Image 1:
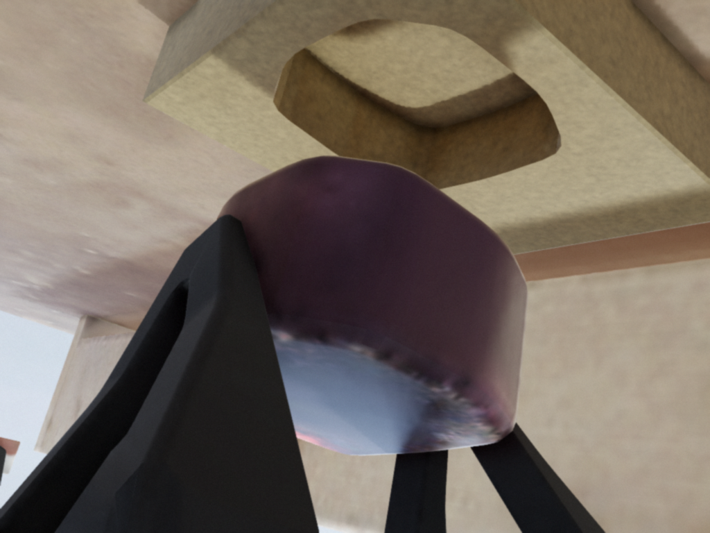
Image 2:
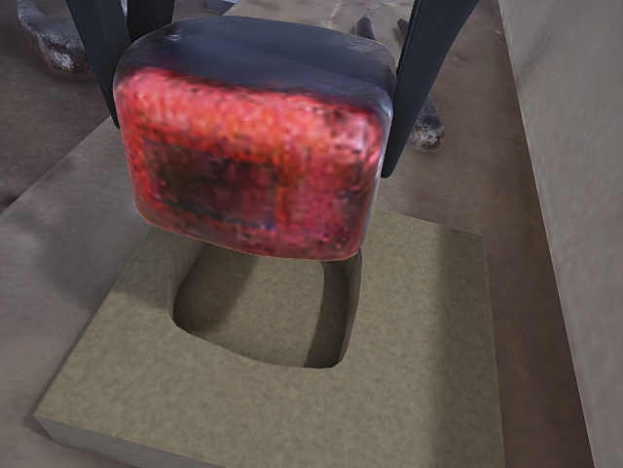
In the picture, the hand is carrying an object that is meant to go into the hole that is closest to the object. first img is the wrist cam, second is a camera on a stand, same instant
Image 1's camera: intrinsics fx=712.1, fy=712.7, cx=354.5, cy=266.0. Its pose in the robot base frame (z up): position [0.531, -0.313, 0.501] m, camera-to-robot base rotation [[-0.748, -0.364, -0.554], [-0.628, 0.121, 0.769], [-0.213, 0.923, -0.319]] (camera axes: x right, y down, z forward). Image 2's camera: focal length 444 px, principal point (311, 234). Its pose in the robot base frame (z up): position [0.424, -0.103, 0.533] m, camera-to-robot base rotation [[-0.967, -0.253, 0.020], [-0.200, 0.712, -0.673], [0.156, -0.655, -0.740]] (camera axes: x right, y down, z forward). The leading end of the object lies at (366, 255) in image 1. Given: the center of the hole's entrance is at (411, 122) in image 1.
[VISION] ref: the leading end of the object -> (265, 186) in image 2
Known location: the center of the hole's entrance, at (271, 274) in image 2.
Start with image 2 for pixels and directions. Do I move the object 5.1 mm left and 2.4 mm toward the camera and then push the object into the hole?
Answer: Not yet. That move goes the wrong way. Swing the object's back end 4.4° right and 9.0° toward the camera, pivoting on its leading end. Shift the object 5.1 mm right and 2.4 mm toward the camera. Then push it straight in.
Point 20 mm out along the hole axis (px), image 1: (395, 195)
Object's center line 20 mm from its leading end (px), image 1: (347, 336)
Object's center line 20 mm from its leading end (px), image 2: (267, 119)
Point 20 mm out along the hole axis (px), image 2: (277, 236)
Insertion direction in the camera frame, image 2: [-0.16, 0.65, 0.74]
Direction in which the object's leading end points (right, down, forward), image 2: [-0.08, 0.77, 0.63]
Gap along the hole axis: 37.7 mm
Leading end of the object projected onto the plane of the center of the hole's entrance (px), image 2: (257, 267)
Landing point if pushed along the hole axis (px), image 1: (399, 110)
